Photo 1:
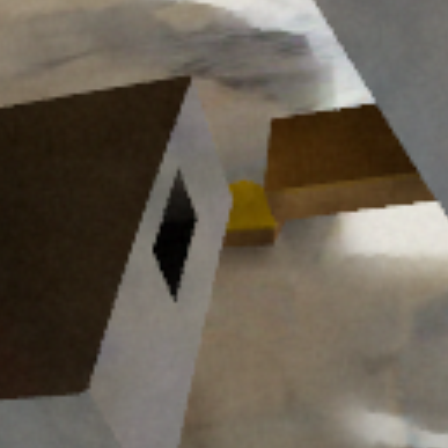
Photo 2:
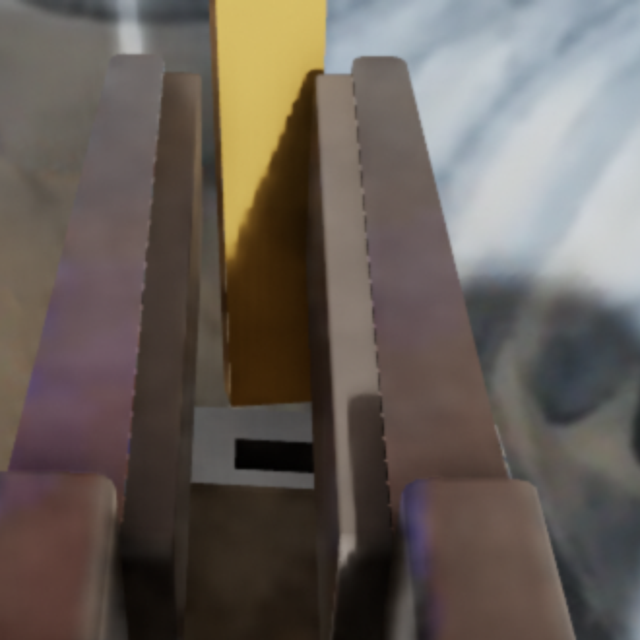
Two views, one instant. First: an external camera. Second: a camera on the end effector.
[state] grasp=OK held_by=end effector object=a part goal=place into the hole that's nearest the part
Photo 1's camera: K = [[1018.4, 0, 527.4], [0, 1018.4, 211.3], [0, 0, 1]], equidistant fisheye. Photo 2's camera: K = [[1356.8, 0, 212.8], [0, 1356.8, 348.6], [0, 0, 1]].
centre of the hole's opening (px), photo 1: (176, 233)
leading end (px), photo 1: (270, 170)
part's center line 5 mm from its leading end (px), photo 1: (331, 161)
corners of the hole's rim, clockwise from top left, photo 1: (178, 167), (197, 218), (174, 303), (152, 250)
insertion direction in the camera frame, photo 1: [-0.99, 0.12, 0.00]
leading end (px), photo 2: (268, 396)
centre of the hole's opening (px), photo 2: (288, 456)
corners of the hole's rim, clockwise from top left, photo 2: (235, 438), (340, 444), (343, 474), (234, 468)
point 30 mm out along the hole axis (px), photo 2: (312, 171)
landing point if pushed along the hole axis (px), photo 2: (263, 472)
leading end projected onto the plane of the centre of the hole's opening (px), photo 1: (170, 183)

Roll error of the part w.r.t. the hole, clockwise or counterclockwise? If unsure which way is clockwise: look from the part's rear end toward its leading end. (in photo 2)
counterclockwise

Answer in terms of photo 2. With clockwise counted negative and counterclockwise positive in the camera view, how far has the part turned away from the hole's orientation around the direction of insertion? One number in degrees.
+11.5°

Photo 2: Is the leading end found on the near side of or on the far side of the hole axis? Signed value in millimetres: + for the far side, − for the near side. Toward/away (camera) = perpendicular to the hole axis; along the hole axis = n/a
-3.3

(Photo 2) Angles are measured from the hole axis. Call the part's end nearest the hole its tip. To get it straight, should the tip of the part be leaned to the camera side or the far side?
Lean it 1.6° to the far side.

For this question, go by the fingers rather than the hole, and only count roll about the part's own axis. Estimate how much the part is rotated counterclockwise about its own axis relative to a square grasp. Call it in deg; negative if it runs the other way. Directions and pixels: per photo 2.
+11.3

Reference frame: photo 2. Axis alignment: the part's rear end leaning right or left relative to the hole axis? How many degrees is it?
left, 3.8°

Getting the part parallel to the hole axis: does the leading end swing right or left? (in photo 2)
left

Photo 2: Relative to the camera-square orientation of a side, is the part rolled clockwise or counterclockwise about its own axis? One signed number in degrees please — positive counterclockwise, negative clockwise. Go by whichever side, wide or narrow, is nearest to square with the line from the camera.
+12.0

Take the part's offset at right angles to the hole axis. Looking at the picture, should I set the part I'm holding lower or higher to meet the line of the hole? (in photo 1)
lower

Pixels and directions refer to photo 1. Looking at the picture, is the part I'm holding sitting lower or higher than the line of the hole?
higher
